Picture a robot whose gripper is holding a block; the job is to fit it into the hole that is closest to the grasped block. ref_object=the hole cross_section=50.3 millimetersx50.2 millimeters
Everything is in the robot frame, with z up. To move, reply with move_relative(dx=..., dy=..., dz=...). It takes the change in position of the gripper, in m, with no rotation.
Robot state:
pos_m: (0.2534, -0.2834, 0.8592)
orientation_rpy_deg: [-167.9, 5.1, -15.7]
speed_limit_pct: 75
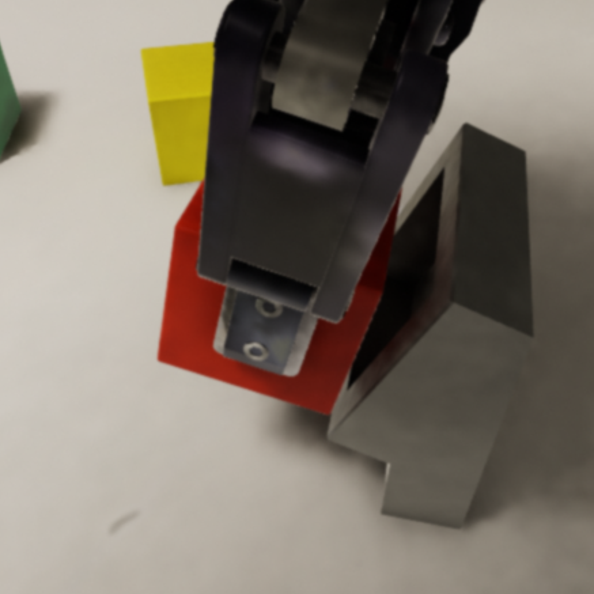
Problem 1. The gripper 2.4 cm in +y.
move_relative(dx=0.0000, dy=0.0240, dz=0.0000)
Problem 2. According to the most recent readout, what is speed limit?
75%
